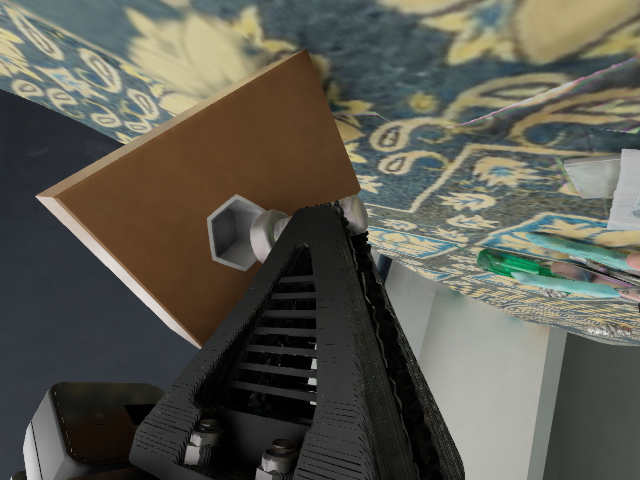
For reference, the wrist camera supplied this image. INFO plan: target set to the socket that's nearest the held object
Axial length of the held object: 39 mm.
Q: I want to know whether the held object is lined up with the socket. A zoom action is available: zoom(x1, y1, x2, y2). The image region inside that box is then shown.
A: zoom(210, 120, 460, 370)
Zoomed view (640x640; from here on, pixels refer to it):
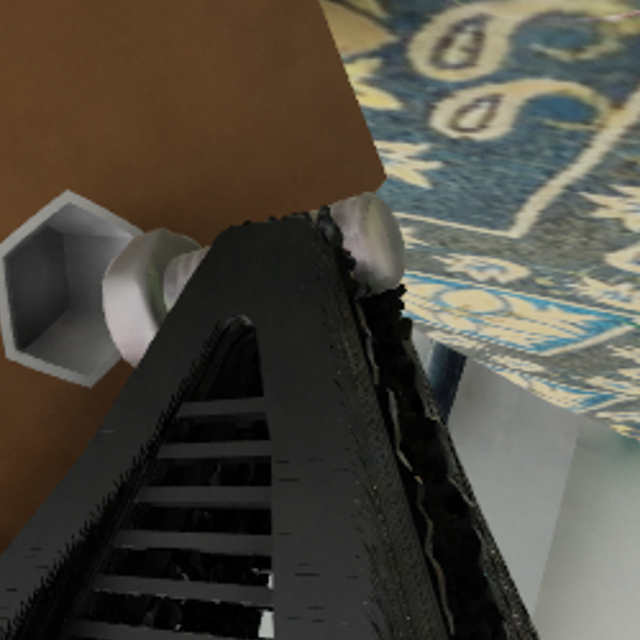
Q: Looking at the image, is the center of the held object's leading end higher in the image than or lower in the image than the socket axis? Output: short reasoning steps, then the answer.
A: Leading end at (147, 312), socket at (79, 291)
Gap along the axis ≈ 16.8 mm
Pushed straight in, it lands at (82, 301)
Its miss has a component of 9.3 px down in the image
Scale that way ≈ 6.35 px/mm
Offset = 9.3 / 6.35 = 1.5 mm
Final answer: lower
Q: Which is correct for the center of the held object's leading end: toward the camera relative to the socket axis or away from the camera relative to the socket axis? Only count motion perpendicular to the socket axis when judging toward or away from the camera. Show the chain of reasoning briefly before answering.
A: Leading end at (147, 312), socket at (79, 291)
Gap along the axis ≈ 16.8 mm
Pushed straight in, it lands at (82, 301)
Its miss has a component of 5.2 px away from the camera
Scale that way ≈ 5.46 px/mm
Offset = 5.2 / 5.46 = 1.0 mm
Final answer: away
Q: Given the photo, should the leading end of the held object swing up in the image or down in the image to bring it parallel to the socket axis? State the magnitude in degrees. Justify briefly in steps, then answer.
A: Leading end at (147, 312)
30 mm back along its center line: (327, 257)
If it were straight, that would be at (300, 338)
The difference has a component of 86.8 px up in the image
At about 8.13 px/mm, that's 86.8 / 8.13 = 10.7 mm
Its back end leans asin(10.7 / 30) = 21° that way, so its leading end points down in the image
Final answer: up, 21°
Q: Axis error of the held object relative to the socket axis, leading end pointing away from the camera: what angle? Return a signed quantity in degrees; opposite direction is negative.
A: -11
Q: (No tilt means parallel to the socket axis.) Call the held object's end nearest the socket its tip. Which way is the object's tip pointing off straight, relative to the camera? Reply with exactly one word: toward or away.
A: toward
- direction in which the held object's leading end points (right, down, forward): [-0.84, 0.24, 0.50]
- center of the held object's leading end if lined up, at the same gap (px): (144, 301)
